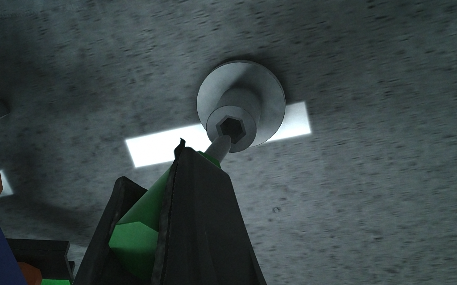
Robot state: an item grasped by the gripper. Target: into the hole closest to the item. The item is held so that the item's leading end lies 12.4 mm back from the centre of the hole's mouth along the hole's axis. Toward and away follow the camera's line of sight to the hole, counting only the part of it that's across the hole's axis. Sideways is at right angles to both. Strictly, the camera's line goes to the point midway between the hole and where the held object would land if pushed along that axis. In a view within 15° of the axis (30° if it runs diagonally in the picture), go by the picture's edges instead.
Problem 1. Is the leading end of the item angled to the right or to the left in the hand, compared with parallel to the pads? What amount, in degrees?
Right, 1°
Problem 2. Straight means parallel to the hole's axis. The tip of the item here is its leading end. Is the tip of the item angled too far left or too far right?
Too far right
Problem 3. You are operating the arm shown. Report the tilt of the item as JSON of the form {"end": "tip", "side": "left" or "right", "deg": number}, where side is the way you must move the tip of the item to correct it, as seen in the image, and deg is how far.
{"end": "tip", "side": "left", "deg": 7}
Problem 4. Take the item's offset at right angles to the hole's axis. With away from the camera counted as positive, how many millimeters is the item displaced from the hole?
-0.9 mm
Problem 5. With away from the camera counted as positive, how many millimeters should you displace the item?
0.9 mm
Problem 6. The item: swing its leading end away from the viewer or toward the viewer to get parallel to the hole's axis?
Away
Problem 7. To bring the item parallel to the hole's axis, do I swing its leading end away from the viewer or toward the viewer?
Away
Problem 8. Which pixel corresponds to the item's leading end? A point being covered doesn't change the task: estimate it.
(227, 138)
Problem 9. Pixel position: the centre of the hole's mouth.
(231, 129)
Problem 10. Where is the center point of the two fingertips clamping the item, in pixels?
(171, 166)
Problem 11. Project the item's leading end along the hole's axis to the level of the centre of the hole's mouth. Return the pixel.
(231, 127)
